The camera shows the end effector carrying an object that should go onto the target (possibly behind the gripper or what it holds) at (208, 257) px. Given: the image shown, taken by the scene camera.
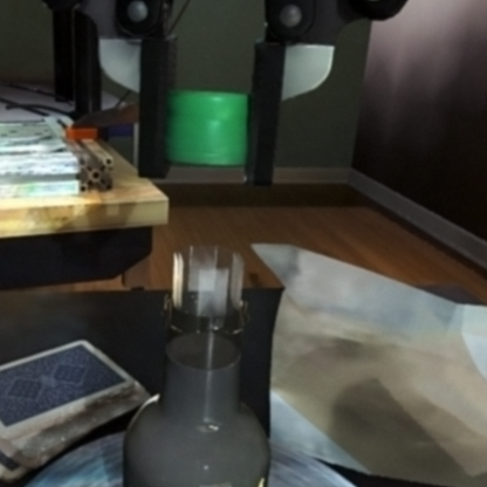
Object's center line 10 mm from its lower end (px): (208, 123)
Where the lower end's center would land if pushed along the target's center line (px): (200, 249)

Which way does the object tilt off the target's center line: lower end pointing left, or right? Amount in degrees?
1 degree left

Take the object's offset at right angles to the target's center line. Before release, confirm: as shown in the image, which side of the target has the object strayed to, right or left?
Left

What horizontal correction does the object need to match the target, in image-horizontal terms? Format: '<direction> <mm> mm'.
right 3 mm
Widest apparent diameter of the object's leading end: 89 px
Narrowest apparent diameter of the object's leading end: 10 px
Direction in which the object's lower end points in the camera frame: [-0.05, 0.97, 0.25]

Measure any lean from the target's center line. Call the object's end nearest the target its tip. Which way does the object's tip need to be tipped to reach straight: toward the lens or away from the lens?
Away from the lens, by 6°.

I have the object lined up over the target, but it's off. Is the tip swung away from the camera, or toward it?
Toward the camera.

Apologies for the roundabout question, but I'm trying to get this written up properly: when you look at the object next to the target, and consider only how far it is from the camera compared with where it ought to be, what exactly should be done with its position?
Move it closer to the camera

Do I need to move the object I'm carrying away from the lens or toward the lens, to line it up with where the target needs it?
I need to move it toward the lens.
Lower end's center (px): (205, 159)
